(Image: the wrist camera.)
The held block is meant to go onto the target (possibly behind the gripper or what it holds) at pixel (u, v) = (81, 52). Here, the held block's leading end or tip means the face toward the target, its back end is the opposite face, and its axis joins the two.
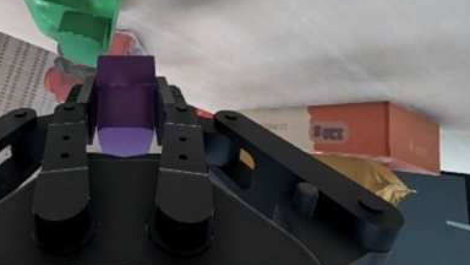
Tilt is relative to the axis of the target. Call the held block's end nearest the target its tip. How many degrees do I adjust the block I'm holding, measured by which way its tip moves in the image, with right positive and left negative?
10°
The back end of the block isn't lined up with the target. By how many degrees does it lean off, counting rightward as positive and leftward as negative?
+10°
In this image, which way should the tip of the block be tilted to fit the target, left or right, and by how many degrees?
Right, 10 degrees
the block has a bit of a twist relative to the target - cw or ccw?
ccw
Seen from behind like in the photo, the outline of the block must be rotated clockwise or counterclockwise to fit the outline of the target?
clockwise
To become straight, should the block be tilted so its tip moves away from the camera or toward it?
It should be tilted so its tip moves toward the camera.
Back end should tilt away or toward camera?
away
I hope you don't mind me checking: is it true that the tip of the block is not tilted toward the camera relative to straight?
Yes
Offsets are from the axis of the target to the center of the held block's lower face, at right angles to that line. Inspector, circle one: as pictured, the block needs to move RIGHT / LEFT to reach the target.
Left
